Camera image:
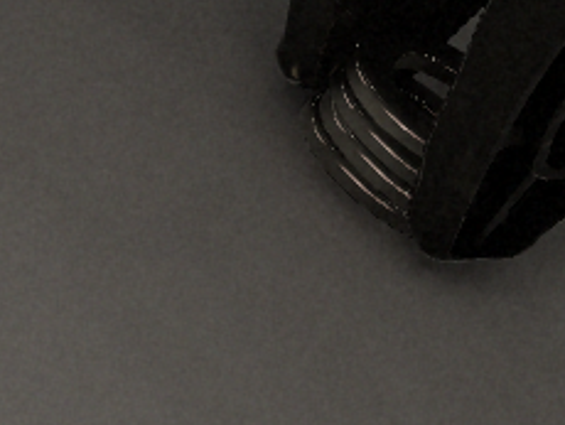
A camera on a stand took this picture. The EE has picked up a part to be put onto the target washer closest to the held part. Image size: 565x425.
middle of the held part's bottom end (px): (435, 110)
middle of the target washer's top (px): (425, 126)
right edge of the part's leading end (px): (520, 172)
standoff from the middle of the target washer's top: 2.0 mm
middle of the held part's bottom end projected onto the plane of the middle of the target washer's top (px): (422, 125)
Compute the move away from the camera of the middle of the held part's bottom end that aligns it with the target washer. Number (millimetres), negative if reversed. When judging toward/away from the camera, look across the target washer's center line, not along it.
0.4
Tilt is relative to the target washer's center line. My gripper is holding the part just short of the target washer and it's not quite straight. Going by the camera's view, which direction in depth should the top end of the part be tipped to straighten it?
Away from the camera
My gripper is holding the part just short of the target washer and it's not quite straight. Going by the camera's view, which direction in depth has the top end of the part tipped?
Toward the camera
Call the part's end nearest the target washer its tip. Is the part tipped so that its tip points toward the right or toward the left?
Its tip points toward the right.
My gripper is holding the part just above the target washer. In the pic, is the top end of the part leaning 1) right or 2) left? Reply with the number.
2
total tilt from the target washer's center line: 9 degrees
